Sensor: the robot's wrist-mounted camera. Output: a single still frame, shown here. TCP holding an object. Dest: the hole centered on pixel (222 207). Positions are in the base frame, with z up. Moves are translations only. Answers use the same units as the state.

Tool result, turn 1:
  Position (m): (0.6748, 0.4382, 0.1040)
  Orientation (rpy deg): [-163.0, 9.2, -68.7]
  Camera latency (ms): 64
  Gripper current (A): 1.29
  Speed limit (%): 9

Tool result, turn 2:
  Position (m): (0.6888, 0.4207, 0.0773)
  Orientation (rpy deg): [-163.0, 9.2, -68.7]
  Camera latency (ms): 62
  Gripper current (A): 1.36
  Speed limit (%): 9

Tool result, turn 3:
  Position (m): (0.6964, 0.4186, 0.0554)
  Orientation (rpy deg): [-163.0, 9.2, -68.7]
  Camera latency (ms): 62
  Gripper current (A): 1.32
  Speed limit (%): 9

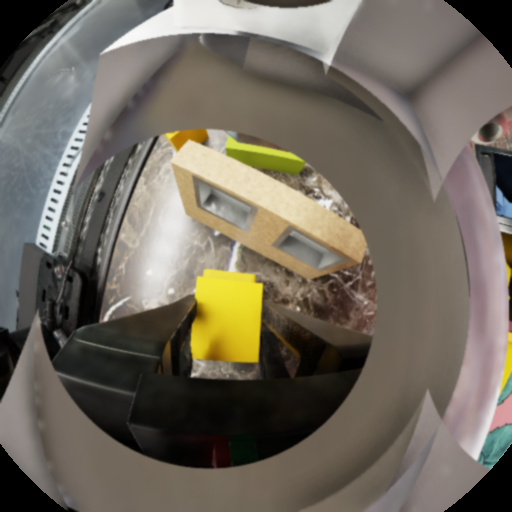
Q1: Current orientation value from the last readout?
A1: [-163.0, 9.2, -68.7]
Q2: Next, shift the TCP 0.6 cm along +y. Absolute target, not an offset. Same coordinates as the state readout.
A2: (0.6964, 0.4246, 0.0554)
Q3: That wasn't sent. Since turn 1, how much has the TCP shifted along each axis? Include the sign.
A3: (0.0216, -0.0196, -0.0486)
